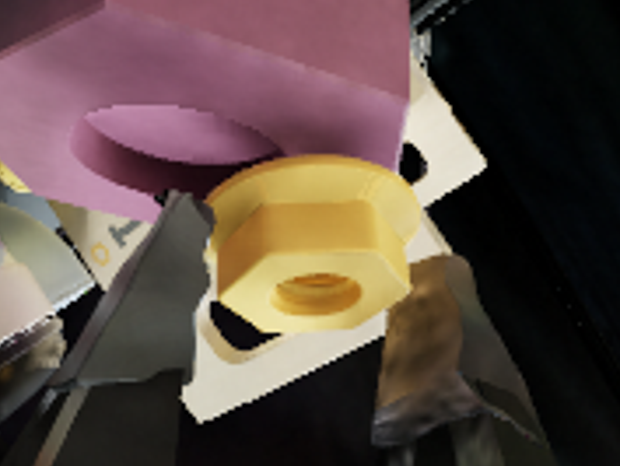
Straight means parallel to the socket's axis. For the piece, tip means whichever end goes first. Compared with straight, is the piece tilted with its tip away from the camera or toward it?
It's tilted with its tip away from the camera.
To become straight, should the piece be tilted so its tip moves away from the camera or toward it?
It should be tilted so its tip moves toward the camera.
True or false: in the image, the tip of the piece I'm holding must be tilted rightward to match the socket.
True
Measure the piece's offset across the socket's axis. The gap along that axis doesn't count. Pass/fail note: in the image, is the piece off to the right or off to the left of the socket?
Off to the right
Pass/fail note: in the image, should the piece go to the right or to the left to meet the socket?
To the left
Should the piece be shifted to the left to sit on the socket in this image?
Yes
